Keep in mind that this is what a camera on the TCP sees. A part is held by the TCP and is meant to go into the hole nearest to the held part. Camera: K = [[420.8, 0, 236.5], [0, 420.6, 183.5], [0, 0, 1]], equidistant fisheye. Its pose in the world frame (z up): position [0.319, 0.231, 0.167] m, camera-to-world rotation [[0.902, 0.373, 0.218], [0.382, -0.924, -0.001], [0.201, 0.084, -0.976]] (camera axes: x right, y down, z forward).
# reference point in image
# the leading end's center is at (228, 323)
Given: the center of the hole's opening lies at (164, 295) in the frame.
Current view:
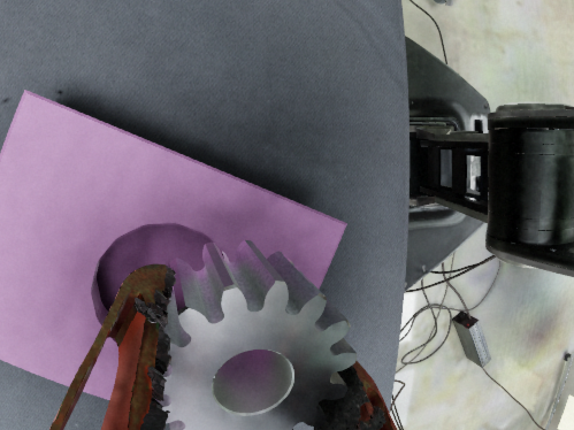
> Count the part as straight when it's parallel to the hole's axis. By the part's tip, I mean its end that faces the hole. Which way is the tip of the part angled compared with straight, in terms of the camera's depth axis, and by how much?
Toward the camera, 5°
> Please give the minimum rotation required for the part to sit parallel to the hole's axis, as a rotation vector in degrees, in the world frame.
[-4, -2, 0]
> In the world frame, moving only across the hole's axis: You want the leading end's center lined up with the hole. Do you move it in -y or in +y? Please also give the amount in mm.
-y, 10 mm
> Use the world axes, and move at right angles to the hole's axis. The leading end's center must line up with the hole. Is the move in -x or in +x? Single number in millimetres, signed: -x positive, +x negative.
11
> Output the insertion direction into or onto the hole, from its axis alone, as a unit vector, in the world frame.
[0.00, 0.00, -1.00]
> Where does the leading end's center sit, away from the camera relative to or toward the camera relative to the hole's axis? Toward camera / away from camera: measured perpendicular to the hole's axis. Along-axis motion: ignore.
Toward
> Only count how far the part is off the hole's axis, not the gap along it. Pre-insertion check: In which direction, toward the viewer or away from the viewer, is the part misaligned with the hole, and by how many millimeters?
Toward the viewer, 2 mm
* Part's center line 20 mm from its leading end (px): (248, 370)
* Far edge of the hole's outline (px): (183, 357)
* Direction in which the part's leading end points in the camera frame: [-0.20, -0.16, 0.97]
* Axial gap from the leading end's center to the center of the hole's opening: 36 mm
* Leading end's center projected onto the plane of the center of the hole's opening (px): (208, 278)
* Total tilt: 5°
